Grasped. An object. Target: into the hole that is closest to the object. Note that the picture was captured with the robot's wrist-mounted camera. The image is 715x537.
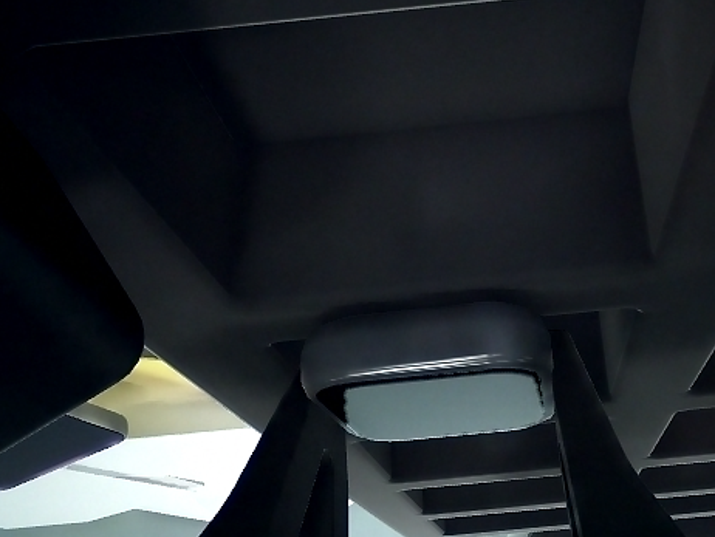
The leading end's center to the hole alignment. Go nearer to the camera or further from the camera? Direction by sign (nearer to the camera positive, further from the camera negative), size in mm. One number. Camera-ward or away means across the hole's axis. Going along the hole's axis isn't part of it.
-24.7

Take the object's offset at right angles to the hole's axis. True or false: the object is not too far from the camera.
True
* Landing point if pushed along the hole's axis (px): (436, 338)
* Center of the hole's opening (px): (465, 378)
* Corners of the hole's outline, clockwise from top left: (261, 345), (643, 308), (612, 402), (339, 427)

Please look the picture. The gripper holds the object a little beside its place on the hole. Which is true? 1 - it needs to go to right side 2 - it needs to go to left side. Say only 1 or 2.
1

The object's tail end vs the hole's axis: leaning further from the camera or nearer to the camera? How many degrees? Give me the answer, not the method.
Further, 0.5°

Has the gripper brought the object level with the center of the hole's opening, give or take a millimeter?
Yes

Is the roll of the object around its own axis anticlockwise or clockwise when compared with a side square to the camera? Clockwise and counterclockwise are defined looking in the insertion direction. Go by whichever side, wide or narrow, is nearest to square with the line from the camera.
Anticlockwise
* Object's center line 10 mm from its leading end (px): (440, 402)
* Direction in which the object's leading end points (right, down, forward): [-0.07, -0.95, 0.31]
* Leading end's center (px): (436, 343)
